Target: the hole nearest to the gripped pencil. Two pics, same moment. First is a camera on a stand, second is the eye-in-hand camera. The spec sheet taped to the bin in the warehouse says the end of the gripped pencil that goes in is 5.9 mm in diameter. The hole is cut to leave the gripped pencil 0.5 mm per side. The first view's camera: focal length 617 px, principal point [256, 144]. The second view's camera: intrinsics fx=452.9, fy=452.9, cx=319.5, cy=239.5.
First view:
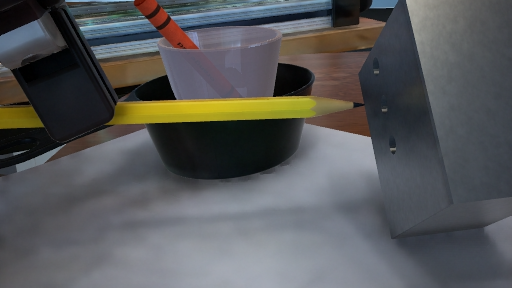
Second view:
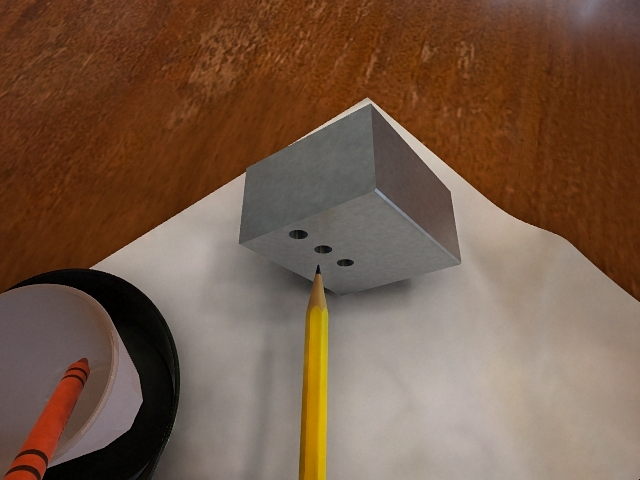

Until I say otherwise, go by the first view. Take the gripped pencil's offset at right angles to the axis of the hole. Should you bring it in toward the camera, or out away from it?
In toward the camera

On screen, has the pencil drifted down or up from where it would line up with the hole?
Up

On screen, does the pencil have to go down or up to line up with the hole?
Down

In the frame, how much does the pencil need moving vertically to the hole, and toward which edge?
0.7 mm, toward the bottom edge

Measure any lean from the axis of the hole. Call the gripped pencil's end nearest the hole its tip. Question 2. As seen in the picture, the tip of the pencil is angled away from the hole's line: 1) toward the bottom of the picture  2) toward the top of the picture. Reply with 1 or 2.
1
